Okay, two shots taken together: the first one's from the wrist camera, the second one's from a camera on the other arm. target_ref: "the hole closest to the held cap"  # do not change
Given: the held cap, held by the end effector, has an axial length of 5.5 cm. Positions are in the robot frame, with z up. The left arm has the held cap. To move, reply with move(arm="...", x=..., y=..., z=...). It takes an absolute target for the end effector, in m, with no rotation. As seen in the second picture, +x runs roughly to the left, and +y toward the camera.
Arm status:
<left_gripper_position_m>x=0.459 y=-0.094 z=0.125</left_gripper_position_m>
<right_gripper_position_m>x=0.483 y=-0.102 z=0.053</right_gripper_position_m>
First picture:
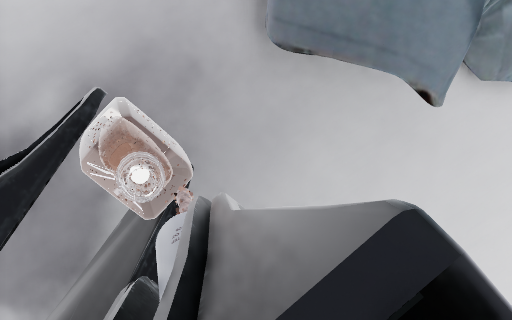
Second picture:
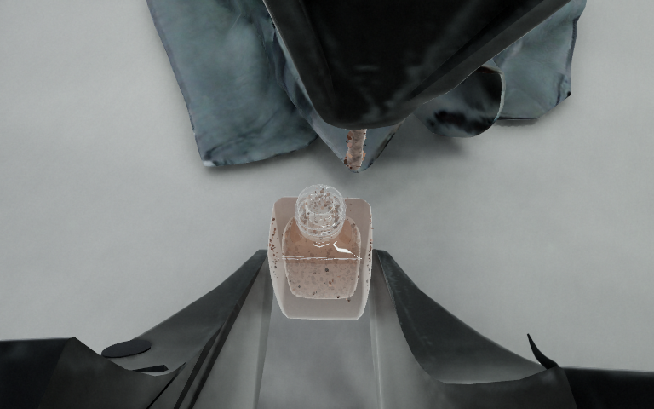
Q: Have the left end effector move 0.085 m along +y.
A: move(arm="left", x=0.459, y=-0.009, z=0.125)
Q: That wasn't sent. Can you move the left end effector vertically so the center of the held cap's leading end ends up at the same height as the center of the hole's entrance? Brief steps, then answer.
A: Now at x=0.459 y=-0.094 z=0.125
Move by x=0.000 y=0.000 z=-0.007
x: 0.459 + 0.000 = 0.459
y: -0.094 + 0.000 = -0.094
z: 0.125 - 0.007 = 0.118
=> move(arm="left", x=0.459, y=-0.094, z=0.118)
